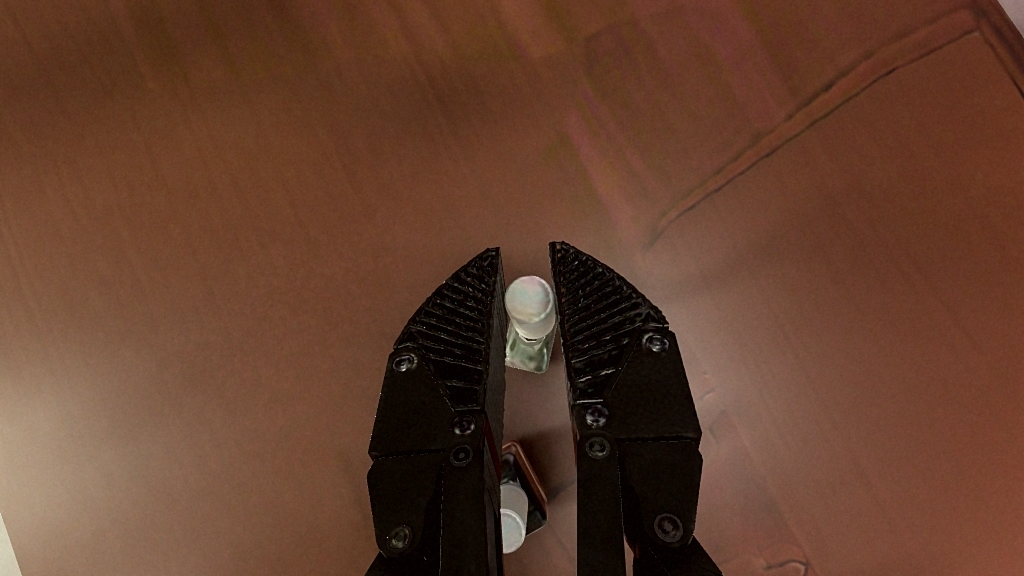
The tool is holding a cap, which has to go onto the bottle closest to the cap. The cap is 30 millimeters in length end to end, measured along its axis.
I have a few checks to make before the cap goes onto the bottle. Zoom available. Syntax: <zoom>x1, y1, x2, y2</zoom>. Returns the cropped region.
<zoom>480, 260, 580, 360</zoom>
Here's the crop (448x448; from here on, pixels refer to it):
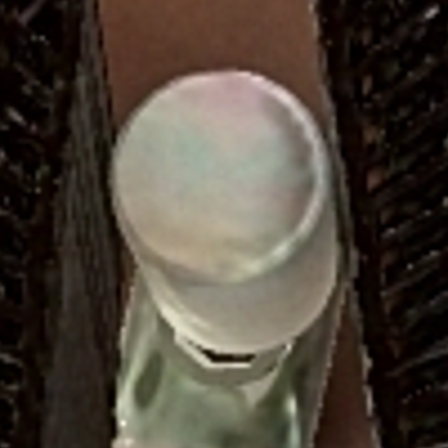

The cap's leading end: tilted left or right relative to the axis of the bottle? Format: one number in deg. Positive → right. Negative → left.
2.1

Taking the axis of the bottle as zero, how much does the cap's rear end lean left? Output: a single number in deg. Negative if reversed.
2.1

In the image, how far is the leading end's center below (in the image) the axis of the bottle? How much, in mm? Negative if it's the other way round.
-5

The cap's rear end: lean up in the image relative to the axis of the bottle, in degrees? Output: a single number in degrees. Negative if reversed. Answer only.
9.7

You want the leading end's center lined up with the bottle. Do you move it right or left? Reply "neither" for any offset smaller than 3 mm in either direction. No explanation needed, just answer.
neither

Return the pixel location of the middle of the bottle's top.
(224, 317)

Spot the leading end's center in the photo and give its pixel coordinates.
(240, 259)

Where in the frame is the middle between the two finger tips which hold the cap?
(215, 65)

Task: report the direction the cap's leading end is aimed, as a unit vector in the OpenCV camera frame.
[0.10, 0.27, 0.96]

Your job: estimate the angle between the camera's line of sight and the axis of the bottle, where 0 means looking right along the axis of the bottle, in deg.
1.3

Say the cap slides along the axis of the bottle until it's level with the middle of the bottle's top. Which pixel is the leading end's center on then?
(241, 261)

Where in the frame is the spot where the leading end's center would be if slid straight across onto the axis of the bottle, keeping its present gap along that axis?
(222, 317)
